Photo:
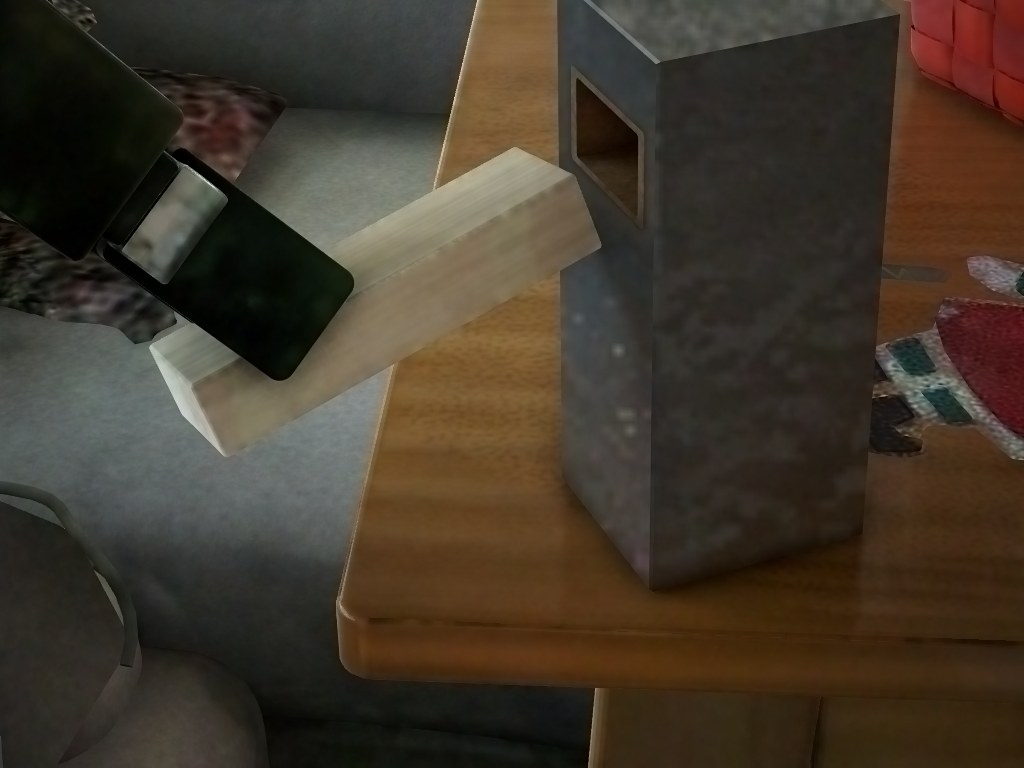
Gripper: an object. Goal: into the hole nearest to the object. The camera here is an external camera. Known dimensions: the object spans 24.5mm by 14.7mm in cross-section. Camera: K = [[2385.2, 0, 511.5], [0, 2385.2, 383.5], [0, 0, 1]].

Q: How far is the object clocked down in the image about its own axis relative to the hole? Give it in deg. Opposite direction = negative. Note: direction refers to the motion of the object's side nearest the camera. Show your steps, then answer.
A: Across its leading end, its midline runs from x=544, y=158 to x=572, y=231
Matched to the hole, that would run from x=548, y=161 to x=568, y=228
So it's rolled about 12° up in the image
Final answer: -12
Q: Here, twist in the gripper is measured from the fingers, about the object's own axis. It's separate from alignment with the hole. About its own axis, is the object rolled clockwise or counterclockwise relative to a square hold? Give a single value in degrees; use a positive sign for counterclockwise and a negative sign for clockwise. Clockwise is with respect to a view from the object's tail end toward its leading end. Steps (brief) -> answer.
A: Across its leading end, its midline runs from x=544, y=158 to x=572, y=231
Square in the fingers, that would run from x=542, y=158 to x=575, y=232
So it's rolled about 7° clockwise
Final answer: -7
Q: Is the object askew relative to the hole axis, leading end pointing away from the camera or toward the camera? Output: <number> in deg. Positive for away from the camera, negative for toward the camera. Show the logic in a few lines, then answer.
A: If it were straight, the object would be seen about 69° from end-on
It's seen about 72° from end-on
Its tail end leans 72 - 69 = 3° away from the camera, so its leading end points toward the camera
Final answer: -3
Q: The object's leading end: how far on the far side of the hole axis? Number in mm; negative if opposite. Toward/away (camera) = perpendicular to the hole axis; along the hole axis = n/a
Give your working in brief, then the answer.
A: Leading end at x=558, y=195, hole at x=606, y=146
Gap along the axis ≈ 7.4 mm
Pushed straight in, it lands at x=597, y=187
Its miss has a component of 17.4 px away from the camera
Scale that way ≈ 2.12 px/mm
Offset = 17.4 / 2.12 = 8.2 mm
Final answer: 8.2
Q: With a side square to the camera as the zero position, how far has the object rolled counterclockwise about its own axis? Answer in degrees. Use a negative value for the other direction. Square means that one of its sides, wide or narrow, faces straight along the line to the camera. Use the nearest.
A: -23
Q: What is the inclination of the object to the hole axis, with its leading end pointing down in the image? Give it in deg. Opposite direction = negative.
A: -16
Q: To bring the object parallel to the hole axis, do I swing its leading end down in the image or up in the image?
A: Down
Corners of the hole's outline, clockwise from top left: x=576, y=76, x=638, y=135, x=637, y=217, x=576, y=156
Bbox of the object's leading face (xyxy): [515, 145, 604, 247]
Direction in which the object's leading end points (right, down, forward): [0.84, -0.48, 0.25]
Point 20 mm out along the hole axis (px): x=499, y=168
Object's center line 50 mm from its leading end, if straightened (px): x=287, y=253
